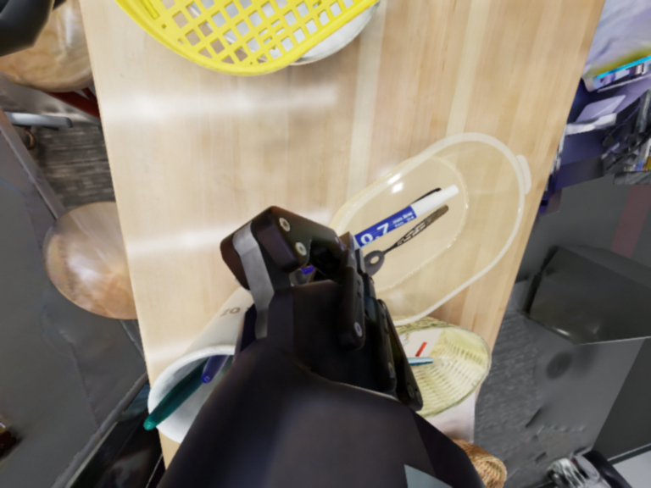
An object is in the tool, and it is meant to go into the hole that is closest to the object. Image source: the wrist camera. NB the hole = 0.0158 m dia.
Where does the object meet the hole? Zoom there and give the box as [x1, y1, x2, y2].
[240, 230, 340, 330]
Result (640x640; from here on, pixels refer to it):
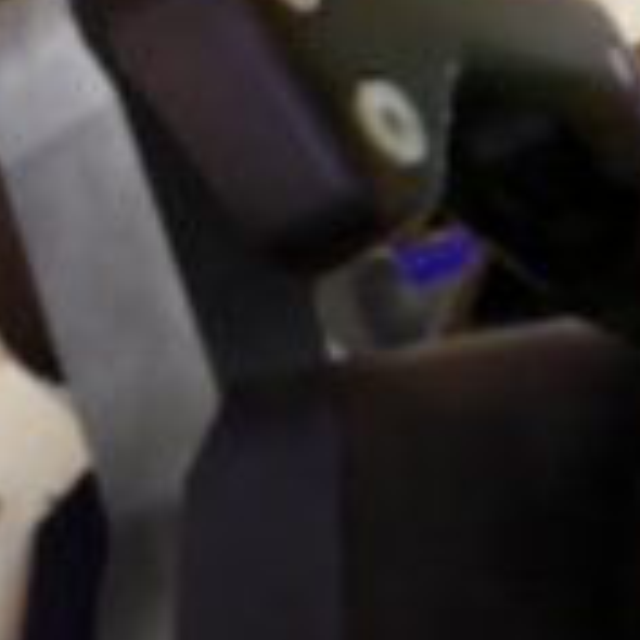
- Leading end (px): (411, 255)
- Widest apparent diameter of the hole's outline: 107 px
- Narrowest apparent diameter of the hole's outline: 57 px
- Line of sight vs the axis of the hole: 58°
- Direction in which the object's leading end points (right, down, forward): [-0.83, 0.47, 0.29]
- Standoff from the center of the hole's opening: 7.1 mm
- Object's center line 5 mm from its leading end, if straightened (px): (438, 242)

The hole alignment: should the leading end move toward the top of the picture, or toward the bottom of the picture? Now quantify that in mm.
Down, 5.5 mm

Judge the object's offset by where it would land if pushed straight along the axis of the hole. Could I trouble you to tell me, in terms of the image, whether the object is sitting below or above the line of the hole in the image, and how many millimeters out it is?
Above, 5.5 mm
